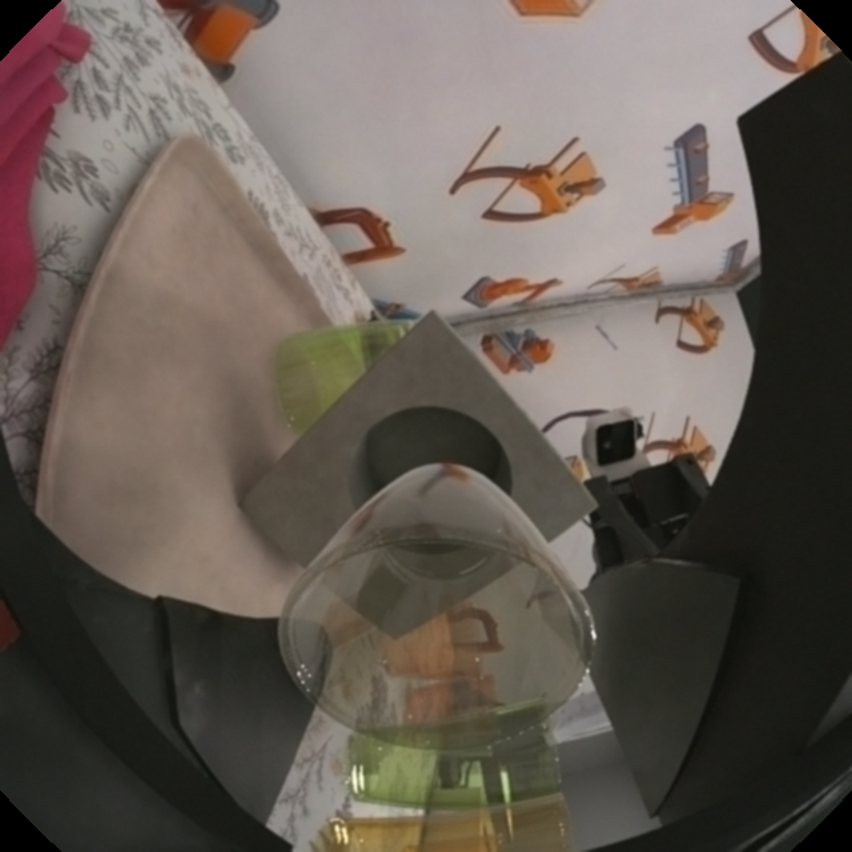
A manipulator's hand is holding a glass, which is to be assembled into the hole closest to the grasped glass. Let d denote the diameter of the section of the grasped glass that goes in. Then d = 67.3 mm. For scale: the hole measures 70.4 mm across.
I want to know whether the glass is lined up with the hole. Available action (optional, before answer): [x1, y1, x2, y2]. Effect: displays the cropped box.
[220, 260, 720, 760]
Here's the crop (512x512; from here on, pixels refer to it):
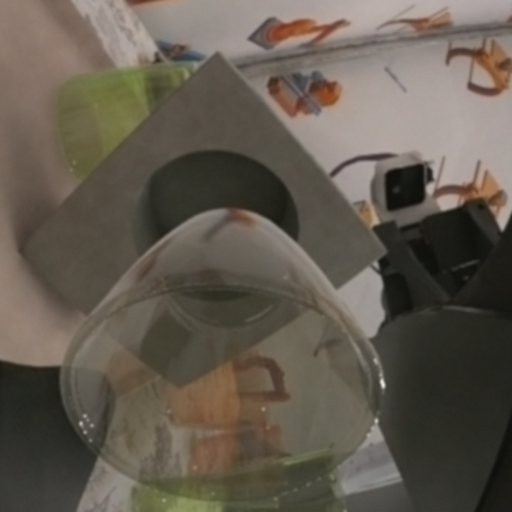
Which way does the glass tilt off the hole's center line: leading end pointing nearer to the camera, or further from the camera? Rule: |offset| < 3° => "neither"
Further
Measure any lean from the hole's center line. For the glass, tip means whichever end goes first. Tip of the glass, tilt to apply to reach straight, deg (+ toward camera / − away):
6°
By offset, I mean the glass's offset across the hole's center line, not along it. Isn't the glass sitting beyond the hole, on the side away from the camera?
Yes
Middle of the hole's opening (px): x=214, y=232
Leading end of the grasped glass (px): x=228, y=272
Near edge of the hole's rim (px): x=218, y=150
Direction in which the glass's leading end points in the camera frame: [0.06, -0.20, 0.98]
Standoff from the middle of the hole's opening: 13.1 mm
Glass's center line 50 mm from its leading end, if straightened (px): x=225, y=361
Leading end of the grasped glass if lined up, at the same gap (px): x=212, y=247
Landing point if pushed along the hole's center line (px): x=228, y=256
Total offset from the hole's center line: 12.9 mm
